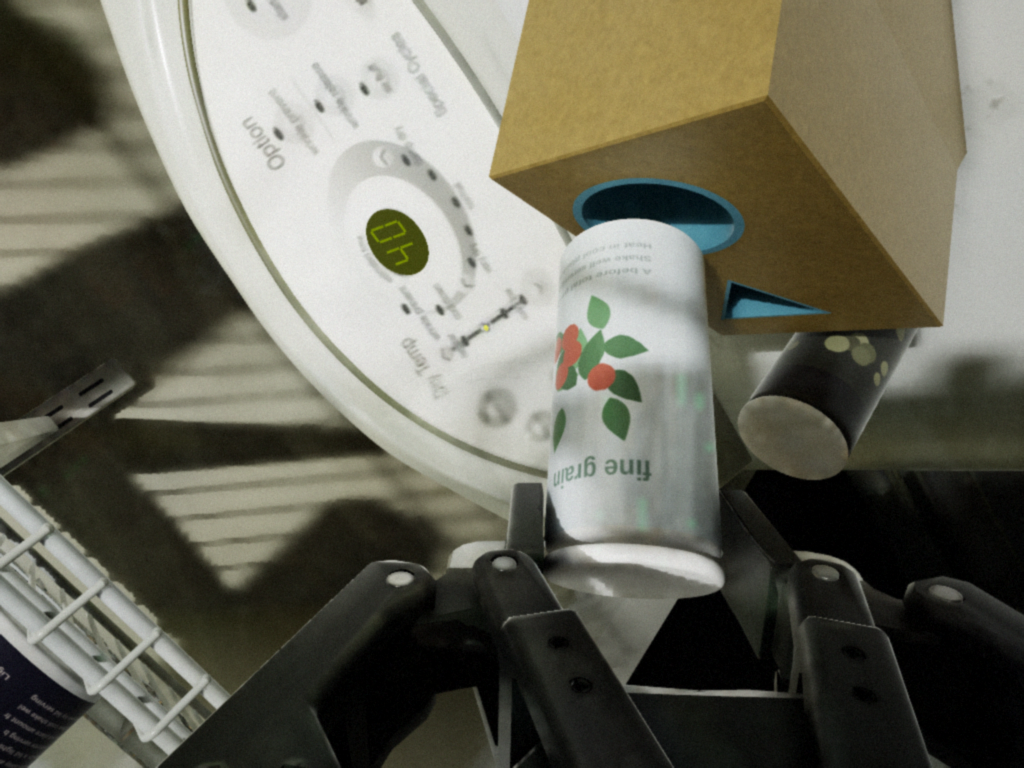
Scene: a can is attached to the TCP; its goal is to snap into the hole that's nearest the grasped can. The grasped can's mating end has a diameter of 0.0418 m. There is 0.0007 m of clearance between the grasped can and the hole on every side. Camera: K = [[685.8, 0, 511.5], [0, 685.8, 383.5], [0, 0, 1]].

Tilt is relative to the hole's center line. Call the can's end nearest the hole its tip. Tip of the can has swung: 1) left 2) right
1
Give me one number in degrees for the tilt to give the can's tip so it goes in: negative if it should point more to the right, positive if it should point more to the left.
-8°
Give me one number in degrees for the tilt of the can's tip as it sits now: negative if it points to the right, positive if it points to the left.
+8°
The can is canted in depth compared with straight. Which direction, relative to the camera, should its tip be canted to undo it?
Toward the camera
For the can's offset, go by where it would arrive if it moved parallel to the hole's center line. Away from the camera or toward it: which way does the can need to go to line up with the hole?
toward
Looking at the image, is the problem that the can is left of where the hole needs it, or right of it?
It's left of it.
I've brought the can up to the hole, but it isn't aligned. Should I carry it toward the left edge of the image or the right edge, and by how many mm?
The right edge, 5.1 mm
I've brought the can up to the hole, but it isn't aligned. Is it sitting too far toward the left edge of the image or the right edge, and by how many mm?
The left edge, 5.1 mm
